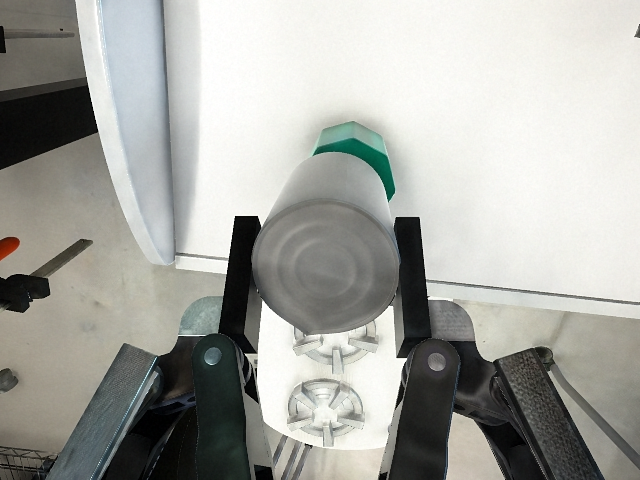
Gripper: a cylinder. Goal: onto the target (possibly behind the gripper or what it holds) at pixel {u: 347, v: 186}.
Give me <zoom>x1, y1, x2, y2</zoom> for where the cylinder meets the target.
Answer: <zoom>200, 80, 440, 320</zoom>
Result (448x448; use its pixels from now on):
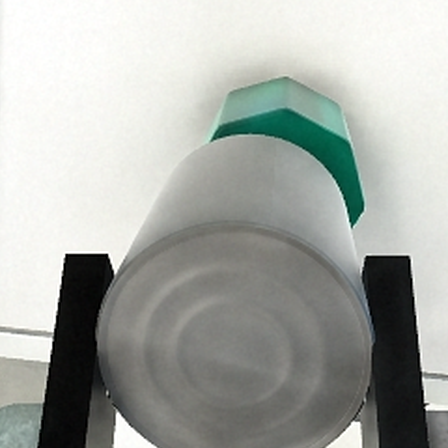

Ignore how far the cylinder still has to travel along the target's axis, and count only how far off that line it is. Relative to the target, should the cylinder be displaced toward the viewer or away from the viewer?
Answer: Toward the viewer

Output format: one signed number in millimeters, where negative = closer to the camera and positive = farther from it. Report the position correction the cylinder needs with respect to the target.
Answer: -5

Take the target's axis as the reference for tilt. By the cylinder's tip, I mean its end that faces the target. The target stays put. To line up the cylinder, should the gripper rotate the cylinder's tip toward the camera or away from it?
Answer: Rotate the tip 2° toward the camera.

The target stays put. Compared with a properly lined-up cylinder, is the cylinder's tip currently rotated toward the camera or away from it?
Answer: The tip is rotated 2° away from the camera.

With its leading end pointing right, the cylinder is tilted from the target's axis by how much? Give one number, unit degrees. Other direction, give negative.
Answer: 0
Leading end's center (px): (250, 230)
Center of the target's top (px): (275, 198)
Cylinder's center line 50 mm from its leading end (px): (237, 325)
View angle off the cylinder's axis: 19°
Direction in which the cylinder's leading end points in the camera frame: [0.07, -0.39, 0.92]
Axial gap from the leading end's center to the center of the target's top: 9 mm
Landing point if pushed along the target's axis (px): (251, 216)
